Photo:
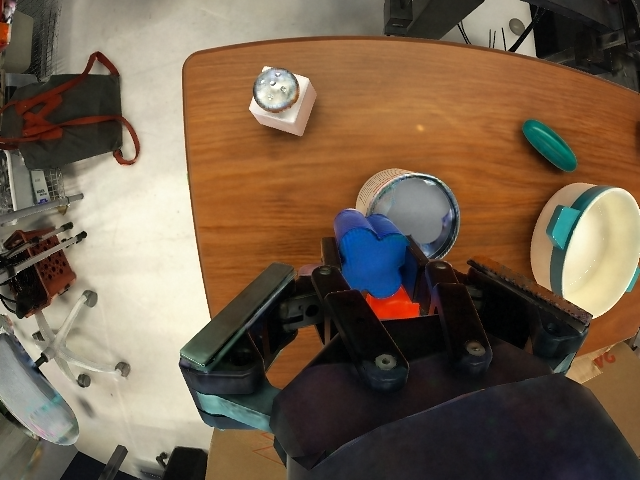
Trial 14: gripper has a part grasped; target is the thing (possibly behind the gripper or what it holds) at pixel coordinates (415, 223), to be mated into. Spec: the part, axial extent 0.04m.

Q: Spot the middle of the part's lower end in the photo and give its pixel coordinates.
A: (360, 239)
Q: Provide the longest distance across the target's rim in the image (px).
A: 89
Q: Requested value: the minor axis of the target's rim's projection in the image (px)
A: 83
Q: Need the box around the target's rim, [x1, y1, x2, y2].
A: [370, 178, 455, 266]
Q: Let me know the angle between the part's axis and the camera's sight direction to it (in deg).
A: 21
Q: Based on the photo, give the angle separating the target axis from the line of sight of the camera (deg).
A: 22
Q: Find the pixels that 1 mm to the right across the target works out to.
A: 1.5
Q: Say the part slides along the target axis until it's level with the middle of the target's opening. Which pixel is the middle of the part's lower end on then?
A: (359, 238)
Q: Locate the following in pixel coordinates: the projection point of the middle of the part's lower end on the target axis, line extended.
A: (416, 224)
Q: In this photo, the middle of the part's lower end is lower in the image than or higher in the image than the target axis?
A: lower
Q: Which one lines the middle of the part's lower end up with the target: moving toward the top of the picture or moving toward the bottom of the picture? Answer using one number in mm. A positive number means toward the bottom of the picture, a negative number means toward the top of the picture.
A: -9.8
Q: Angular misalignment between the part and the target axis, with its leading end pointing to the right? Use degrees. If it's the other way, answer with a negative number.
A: -2
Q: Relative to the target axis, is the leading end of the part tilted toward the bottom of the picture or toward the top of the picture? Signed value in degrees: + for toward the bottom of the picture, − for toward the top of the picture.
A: -3
